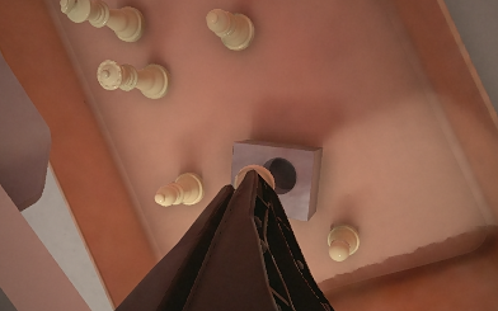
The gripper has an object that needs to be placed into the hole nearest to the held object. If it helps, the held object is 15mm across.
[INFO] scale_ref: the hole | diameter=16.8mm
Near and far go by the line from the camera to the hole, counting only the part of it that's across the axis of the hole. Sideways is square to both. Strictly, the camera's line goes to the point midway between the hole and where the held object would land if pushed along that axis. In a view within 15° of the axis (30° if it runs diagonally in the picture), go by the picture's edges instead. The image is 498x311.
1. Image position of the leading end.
(255,183)
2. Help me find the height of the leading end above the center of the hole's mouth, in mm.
31.1 mm
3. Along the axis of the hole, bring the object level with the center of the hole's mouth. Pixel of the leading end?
(277,173)
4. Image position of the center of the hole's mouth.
(278,176)
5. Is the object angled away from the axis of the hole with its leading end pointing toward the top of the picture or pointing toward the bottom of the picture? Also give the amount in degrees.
Unclear from this view: probably between 21° up and 10° down. A closer look or another angle would help.
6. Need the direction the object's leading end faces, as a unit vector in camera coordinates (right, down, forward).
[0.23, -0.33, 0.91]
